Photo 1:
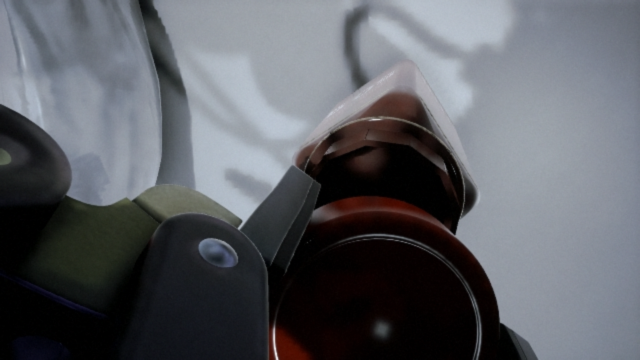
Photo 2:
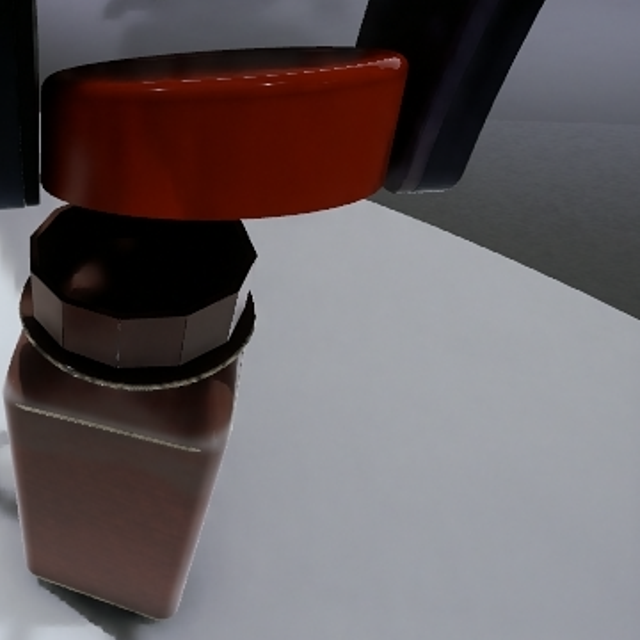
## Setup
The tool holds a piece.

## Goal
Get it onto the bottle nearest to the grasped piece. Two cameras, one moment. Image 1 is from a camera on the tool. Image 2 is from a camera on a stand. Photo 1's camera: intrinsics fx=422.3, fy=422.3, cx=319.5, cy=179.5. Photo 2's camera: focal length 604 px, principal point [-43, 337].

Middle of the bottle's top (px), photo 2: [136, 244]
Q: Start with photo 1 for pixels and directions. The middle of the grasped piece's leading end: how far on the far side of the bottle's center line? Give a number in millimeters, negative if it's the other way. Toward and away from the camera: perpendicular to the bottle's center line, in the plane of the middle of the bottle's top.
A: 10.3
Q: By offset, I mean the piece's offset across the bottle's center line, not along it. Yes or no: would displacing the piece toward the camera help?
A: Yes
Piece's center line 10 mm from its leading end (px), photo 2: [204, 99]
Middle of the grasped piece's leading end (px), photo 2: [197, 174]
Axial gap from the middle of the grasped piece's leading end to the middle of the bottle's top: 18.0 mm
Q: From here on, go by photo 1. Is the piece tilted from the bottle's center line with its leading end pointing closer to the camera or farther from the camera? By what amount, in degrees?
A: 15° farther
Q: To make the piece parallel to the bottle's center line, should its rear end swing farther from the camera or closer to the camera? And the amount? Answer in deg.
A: 15° farther
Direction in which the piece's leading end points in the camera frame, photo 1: [0.01, -0.12, 0.99]
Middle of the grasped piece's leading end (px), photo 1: [367, 301]
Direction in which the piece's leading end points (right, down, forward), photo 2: [0.09, 0.89, 0.45]
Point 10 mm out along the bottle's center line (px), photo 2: [141, 194]
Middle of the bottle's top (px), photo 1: [376, 217]
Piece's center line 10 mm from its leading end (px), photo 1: [373, 323]
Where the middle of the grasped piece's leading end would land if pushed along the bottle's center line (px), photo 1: [374, 256]
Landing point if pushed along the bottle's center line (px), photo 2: [182, 273]
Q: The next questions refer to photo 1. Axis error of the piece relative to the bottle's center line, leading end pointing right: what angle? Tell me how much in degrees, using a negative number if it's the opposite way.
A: -9
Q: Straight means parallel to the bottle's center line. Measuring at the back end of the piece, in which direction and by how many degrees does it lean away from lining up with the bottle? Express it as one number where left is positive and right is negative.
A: -9°
